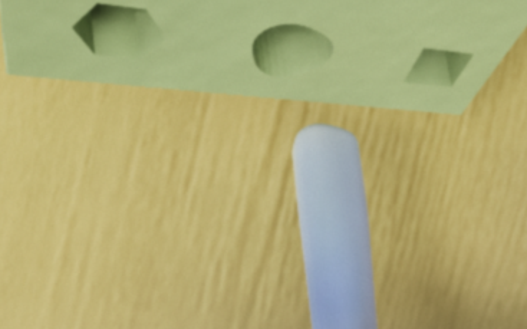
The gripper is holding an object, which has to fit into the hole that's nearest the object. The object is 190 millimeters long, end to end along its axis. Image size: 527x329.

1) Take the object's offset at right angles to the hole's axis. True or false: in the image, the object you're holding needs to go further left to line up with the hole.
True
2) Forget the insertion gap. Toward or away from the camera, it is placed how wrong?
Too far away from the camera
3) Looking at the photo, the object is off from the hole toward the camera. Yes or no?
No
